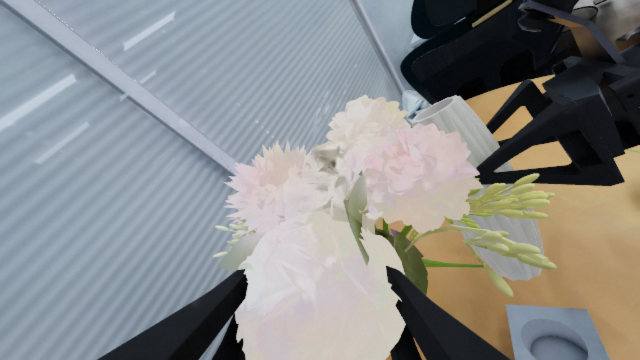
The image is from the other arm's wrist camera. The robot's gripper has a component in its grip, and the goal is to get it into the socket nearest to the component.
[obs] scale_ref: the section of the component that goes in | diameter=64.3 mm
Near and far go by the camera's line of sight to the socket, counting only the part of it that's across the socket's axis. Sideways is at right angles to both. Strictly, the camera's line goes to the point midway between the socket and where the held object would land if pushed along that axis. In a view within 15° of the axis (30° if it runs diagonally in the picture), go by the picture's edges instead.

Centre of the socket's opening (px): [551, 341]
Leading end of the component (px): [515, 263]
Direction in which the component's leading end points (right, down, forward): [0.57, 0.79, 0.21]
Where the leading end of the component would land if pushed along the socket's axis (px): [559, 344]
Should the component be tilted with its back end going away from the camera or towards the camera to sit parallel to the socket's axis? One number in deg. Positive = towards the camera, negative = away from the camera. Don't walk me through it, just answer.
0
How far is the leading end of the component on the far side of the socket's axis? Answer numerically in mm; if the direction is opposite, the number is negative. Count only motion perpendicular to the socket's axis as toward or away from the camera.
-3.1
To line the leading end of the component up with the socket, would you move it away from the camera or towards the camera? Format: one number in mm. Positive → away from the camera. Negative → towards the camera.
3.1
